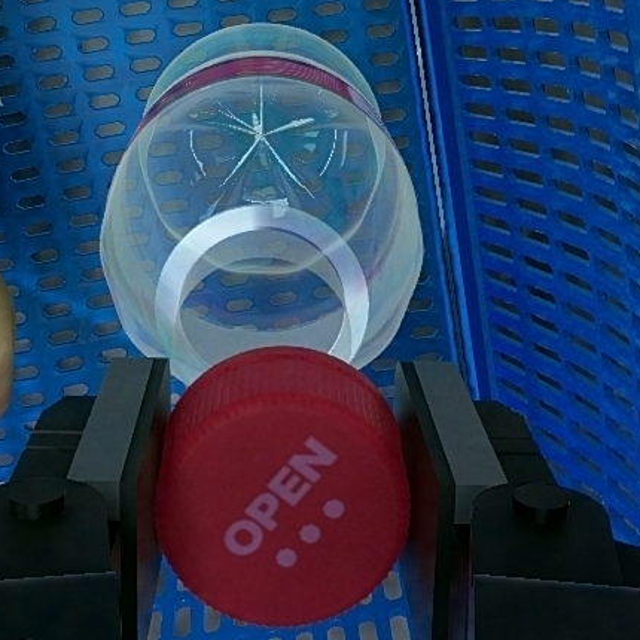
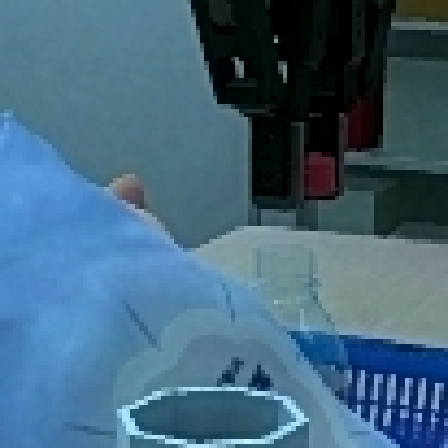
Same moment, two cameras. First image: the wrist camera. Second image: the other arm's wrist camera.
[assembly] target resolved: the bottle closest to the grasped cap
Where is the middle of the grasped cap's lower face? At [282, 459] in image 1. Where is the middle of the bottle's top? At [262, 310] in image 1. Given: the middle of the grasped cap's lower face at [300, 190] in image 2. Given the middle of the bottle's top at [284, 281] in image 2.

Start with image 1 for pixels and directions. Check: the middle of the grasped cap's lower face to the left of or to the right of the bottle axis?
right

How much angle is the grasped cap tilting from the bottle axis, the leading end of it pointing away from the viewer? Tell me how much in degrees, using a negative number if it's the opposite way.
+0.3

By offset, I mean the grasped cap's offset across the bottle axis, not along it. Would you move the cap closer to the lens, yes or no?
Yes
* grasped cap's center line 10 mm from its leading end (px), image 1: [282, 497]
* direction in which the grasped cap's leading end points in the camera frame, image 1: [-0.03, -0.24, 0.97]
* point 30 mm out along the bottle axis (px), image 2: [285, 214]
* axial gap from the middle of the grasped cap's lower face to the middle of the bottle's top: 41 mm
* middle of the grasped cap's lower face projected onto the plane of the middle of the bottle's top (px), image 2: [297, 282]
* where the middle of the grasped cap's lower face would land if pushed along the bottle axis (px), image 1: [278, 343]
